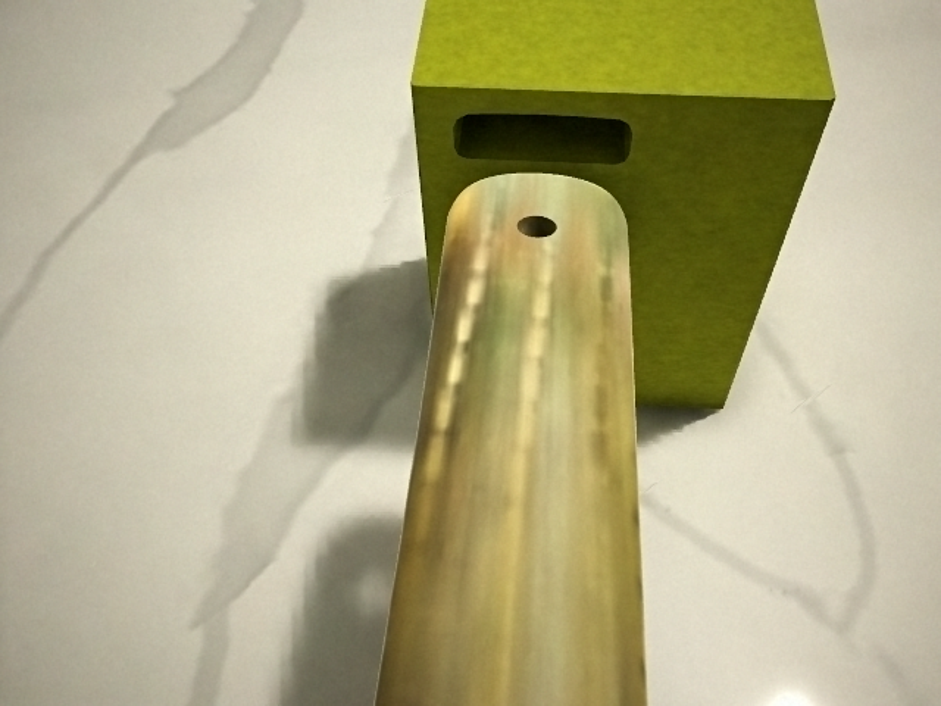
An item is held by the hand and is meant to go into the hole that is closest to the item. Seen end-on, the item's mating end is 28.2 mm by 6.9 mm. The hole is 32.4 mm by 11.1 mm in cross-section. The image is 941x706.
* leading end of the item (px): (538, 185)
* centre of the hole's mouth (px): (541, 138)
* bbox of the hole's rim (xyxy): [453, 113, 631, 163]
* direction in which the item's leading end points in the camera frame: [0.09, -0.65, 0.76]
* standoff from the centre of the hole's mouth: 16 mm
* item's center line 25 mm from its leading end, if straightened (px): (532, 300)
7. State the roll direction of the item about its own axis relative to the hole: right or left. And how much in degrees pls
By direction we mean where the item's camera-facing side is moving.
0.5 degrees right
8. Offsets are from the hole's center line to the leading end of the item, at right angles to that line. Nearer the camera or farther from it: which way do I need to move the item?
Farther from it.
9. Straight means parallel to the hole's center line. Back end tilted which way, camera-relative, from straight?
Toward the camera.
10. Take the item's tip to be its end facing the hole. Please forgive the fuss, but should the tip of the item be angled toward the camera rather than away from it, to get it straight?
Yes
